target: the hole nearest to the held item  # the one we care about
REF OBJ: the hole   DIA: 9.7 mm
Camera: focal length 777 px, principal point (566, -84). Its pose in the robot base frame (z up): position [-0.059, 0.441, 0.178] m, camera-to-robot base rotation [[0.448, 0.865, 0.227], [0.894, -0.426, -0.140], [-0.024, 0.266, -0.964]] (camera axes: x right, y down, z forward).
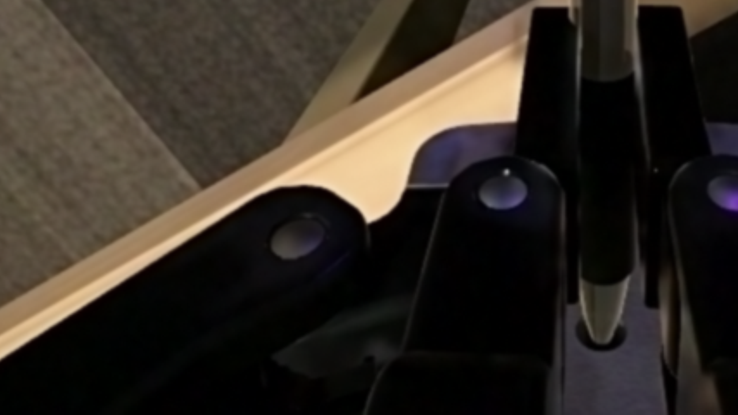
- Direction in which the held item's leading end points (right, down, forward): [0.01, 0.93, 0.37]
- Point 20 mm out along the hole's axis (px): (602, 239)
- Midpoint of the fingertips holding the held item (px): (604, 60)
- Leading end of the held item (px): (601, 335)
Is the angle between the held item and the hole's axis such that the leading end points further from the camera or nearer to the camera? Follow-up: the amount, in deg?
Further, 6°
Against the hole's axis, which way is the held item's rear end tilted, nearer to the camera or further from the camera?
Nearer
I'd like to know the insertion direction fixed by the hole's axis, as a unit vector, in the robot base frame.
[0.89, -0.45, 0.00]
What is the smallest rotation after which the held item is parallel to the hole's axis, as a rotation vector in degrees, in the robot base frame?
[-3, -6, 0]
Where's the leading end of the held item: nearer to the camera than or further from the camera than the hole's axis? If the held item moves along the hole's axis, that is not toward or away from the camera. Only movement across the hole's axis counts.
Nearer
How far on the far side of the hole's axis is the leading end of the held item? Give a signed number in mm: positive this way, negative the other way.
-8
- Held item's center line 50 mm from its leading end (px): (605, 93)
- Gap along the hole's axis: 7 mm
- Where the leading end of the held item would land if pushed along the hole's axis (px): (601, 367)
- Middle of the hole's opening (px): (601, 330)
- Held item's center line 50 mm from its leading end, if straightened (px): (606, 75)
